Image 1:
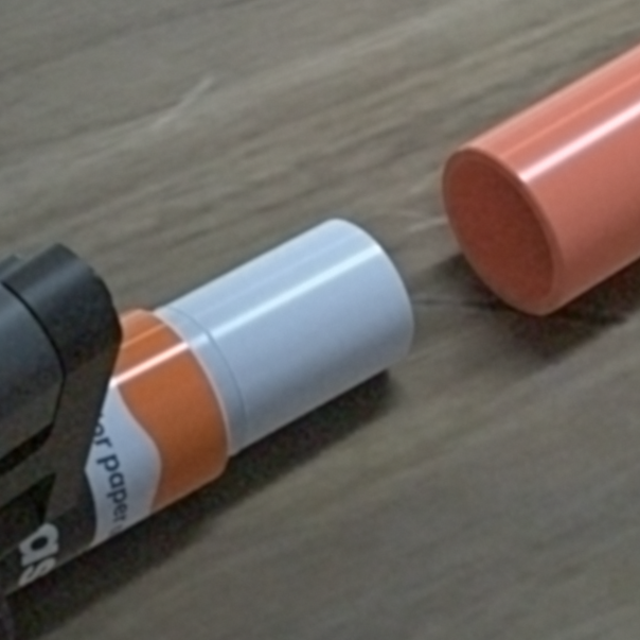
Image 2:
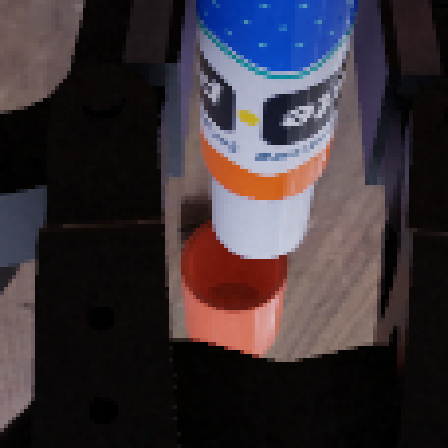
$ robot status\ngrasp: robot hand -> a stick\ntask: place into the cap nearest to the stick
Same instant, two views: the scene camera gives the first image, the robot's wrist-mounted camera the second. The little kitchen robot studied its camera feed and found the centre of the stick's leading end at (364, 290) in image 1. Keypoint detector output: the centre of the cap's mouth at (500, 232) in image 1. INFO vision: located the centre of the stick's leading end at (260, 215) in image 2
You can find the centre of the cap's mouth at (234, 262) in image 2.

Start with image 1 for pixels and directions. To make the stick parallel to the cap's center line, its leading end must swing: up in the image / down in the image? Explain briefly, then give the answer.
Leading end at (364, 290)
30 mm back along its center line: (182, 388)
If it were straight, that would be at (182, 397)
The difference has a component of 8.2 px up in the image
At about 7.84 px/mm, that's 8.2 / 7.84 = 1.0 mm
Its tail end leans asin(1.0 / 30) = 2° that way, so its leading end points down in the image
Answer: up

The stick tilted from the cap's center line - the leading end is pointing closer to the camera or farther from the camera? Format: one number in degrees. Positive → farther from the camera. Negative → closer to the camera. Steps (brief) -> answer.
If it were straight, the stick would be seen about 64° from end-on
It's seen about 61° from end-on
Its tail end leans 64 - 61 = 3° closer to the camera, so its leading end points farther from the camera
Answer: 3

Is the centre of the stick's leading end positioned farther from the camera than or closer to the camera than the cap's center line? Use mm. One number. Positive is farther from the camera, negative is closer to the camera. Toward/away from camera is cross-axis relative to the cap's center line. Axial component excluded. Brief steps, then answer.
Image 1: leading end at (364, 290), cap at (500, 232)
Image 2: leading end at (260, 215), cap at (234, 262)
Let g be the gap along the axis, d the offset away from image 1's camera, and s the offset downward in image 1
s ≈ -2.6 mm
In image 1 it looks 19.4 mm out along the axis: 0.88 g + 0.48 d = 19.4
In image 2 it looks 5.2 mm across the axis (right is positive): 0.65 d - 0.76 s = 5.2
Solving: g = 19.3 mm, d = 5.0 mm
Answer: 5.0

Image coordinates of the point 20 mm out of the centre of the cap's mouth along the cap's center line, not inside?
(385, 301)

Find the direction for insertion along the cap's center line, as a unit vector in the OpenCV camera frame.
[0.75, -0.43, 0.50]

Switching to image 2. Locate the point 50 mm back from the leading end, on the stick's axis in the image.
(269, 91)

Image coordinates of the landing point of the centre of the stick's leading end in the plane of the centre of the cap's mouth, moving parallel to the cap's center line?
(257, 255)

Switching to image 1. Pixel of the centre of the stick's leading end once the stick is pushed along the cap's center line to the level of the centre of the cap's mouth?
(475, 224)

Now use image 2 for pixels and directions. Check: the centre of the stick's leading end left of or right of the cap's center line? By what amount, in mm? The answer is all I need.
right, 5.2 mm

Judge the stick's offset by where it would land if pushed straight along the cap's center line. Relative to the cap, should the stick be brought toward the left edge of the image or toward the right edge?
It should be brought toward the left edge.

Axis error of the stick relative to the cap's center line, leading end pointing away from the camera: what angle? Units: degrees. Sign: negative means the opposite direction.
3

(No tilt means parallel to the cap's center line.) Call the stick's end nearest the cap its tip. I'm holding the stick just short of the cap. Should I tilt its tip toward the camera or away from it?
Toward the camera.
